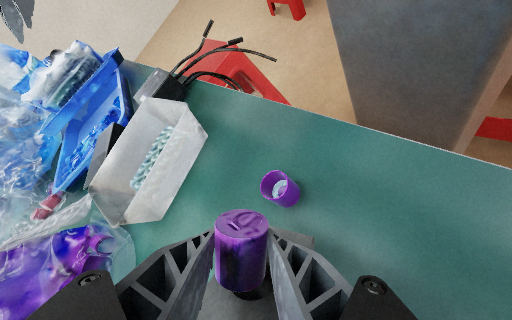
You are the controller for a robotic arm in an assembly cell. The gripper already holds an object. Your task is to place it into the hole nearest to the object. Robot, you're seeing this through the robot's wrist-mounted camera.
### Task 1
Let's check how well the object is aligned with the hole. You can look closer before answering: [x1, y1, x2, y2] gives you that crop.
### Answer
[150, 160, 310, 320]
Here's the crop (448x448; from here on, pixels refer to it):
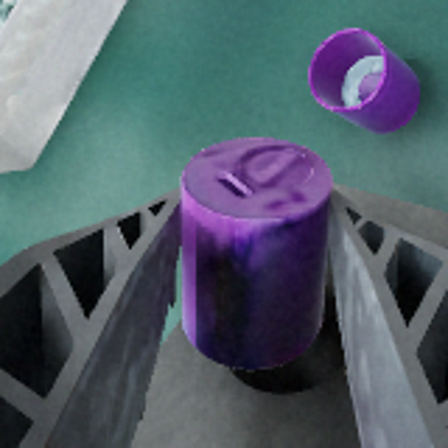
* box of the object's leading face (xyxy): [182, 261, 322, 371]
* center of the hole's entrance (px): (289, 317)
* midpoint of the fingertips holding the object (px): (256, 226)
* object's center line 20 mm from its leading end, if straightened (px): (234, 235)
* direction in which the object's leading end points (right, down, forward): [-0.05, 0.97, 0.25]
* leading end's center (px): (253, 309)
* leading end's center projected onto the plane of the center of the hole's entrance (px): (256, 323)
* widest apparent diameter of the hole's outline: 151 px
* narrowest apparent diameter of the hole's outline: 132 px
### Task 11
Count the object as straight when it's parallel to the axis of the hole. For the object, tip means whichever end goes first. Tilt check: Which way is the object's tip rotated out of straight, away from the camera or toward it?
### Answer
The tip is rotated 7.1° toward the camera.
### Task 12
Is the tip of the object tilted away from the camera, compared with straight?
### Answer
No
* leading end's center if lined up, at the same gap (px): (286, 304)
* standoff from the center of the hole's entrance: 3.9 mm
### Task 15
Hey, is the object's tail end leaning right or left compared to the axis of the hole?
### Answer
right
